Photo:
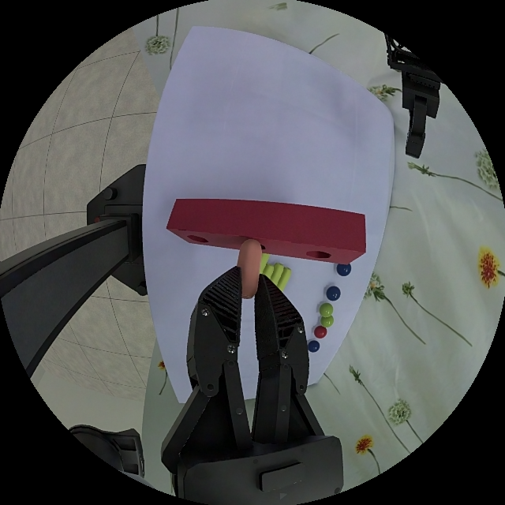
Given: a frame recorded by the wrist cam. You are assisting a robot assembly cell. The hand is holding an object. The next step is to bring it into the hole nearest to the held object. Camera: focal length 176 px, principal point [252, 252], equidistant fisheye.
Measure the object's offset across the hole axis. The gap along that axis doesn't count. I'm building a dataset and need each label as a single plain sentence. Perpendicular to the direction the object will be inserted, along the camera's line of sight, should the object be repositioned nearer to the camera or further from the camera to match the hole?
It should be repositioned further from the camera.

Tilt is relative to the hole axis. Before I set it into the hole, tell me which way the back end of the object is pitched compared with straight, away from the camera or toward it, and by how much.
Toward the camera by 17°

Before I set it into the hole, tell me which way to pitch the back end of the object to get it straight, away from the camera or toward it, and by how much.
Away from the camera by 17°

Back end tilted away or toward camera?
toward

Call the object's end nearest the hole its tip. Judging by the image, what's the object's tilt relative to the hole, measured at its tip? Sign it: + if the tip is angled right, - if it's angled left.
-2°

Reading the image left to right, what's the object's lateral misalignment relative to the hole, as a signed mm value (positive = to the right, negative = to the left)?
-2 mm

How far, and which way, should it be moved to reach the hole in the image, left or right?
2 mm right
